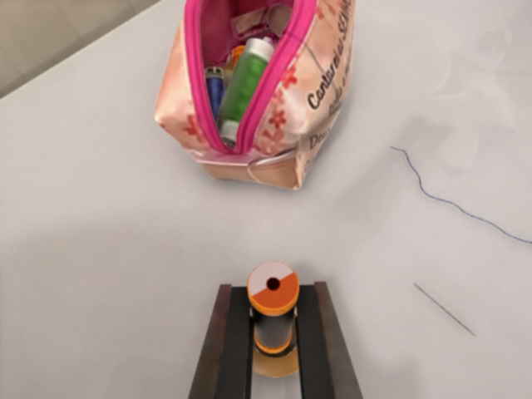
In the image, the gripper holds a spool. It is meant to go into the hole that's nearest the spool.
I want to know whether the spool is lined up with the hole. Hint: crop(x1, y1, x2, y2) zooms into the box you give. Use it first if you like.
crop(210, 239, 370, 399)
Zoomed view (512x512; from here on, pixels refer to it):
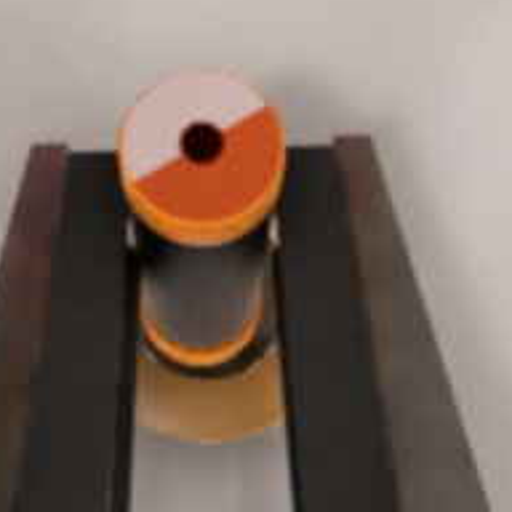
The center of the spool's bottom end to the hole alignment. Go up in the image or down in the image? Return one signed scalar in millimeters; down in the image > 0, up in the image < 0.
-4
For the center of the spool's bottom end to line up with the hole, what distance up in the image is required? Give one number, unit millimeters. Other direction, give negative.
4
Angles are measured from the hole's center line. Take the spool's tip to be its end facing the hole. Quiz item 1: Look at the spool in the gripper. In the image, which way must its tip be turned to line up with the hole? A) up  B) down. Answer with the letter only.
A
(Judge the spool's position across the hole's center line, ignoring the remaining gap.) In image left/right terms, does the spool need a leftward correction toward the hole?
No
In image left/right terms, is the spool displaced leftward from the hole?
Yes
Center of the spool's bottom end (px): [200, 302]
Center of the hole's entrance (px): [204, 275]
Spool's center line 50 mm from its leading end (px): [201, 173]
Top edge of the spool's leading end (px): [199, 243]
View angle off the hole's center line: 4°
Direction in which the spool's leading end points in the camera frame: [0.01, 0.60, 0.80]
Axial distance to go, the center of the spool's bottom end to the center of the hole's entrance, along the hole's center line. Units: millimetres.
Unclear from nearly end-on: about 0 to 11 mm. A look from the side would settle it.
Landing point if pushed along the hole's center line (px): [200, 303]
